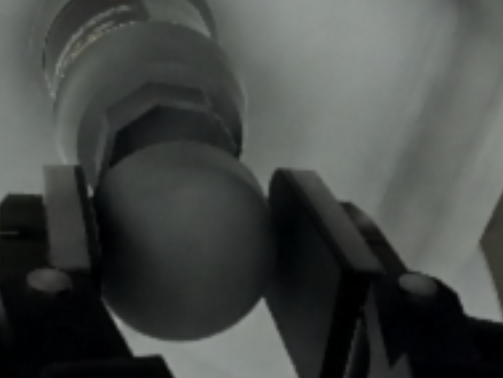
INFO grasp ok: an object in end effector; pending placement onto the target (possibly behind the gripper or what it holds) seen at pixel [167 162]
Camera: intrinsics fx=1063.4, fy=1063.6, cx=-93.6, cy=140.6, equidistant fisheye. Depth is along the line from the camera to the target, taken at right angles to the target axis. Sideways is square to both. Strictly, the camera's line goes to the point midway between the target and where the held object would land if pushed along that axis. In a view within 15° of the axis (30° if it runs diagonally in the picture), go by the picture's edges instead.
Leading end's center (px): (176, 235)
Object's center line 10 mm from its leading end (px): (187, 258)
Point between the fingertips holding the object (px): (171, 225)
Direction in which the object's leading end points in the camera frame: [0.07, -0.25, 0.97]
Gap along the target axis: 2.16 cm
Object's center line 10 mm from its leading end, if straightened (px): (186, 266)
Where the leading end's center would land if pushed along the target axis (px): (157, 179)
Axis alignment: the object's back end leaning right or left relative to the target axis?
Right
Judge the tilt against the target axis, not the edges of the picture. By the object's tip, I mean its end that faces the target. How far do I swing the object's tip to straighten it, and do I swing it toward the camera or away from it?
7°, toward the camera
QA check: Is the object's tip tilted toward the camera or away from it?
The tip is tilted 7° away from the camera.
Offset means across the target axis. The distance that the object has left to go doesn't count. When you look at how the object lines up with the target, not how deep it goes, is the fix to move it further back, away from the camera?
No
